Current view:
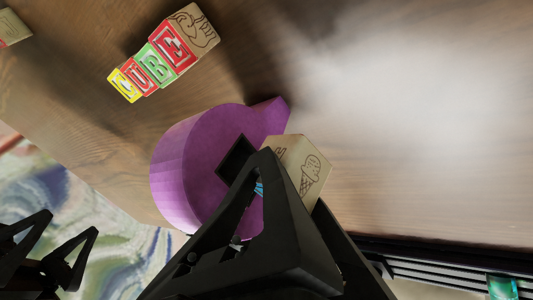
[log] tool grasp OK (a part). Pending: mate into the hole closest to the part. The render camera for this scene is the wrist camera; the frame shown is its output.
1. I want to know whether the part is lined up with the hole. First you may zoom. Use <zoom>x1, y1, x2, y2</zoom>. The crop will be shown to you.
<zoom>150, 60, 340, 250</zoom>
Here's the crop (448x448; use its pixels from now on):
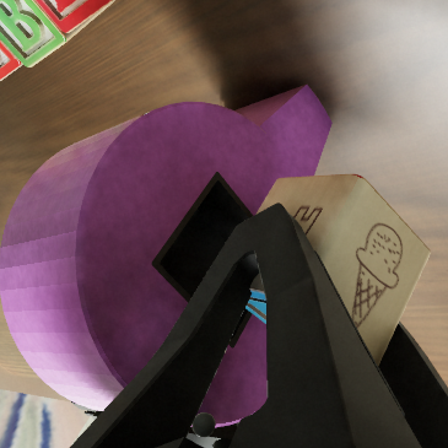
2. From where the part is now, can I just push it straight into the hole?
Not yet. Tilt the part's rear end 8° toward the top of the picture and 10° further from the camera, pivoting on its leading end. Turn it 8° clockwise, as seen from its rear end. Move the part 2.7 mm toward the top of the picture. Then push it straight in.
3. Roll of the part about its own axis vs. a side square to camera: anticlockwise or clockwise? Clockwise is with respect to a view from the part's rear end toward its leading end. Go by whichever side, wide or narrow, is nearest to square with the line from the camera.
Clockwise
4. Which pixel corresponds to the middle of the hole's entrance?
[225, 258]
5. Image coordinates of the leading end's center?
[283, 262]
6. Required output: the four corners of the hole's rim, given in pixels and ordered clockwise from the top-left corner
[217, 179], [279, 254], [232, 339], [159, 263]
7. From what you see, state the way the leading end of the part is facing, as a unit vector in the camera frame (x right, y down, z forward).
[-0.60, -0.01, 0.80]
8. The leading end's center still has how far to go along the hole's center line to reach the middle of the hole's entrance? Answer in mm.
21.5 mm
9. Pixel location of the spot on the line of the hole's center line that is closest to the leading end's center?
[283, 251]
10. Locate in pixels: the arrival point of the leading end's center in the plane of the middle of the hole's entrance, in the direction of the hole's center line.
[225, 268]
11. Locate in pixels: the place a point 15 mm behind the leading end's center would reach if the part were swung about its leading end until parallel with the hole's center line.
[331, 257]
